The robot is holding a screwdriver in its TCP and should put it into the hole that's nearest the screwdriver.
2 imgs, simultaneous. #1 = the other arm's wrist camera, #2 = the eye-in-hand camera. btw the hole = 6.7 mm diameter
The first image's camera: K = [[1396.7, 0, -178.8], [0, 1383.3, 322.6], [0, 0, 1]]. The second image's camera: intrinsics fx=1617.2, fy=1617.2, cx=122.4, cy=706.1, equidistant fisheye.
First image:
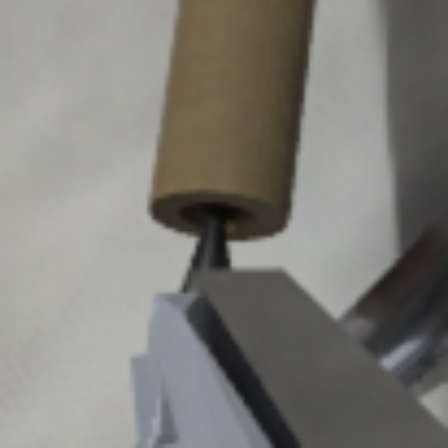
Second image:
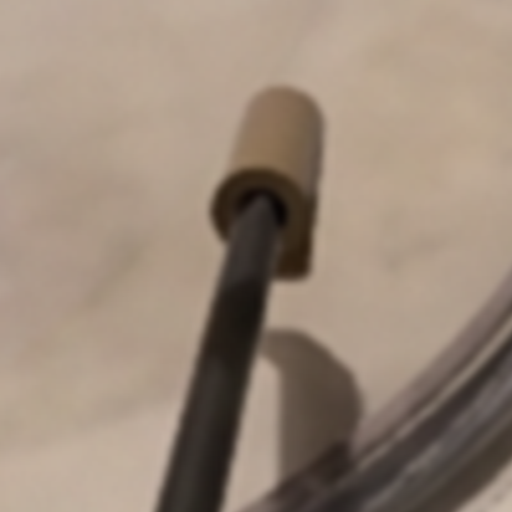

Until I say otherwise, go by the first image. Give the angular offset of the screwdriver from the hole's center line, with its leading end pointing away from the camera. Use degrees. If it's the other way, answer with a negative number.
-8
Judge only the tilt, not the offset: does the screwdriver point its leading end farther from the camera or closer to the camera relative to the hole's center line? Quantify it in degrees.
closer, 8°
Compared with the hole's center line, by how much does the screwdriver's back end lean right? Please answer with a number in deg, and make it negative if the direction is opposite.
1
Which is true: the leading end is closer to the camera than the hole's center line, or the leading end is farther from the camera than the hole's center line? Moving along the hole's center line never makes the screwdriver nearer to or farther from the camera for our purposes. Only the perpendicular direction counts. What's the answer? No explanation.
closer
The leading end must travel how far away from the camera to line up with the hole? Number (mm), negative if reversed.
2.0
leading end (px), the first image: (215, 219)
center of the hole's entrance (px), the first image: (217, 217)
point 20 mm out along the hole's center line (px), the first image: (188, 432)
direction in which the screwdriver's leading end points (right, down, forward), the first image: [0.13, -0.98, 0.12]
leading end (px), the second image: (263, 202)
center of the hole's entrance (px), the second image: (259, 213)
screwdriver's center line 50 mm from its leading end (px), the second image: (206, 435)
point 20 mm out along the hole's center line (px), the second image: (245, 271)
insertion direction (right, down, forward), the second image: [0.16, -0.59, 0.79]
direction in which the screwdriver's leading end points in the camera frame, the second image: [0.18, -0.70, 0.69]
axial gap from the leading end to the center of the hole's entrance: 1.0 mm
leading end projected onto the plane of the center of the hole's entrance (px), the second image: (264, 199)
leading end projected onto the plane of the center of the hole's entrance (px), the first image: (216, 208)
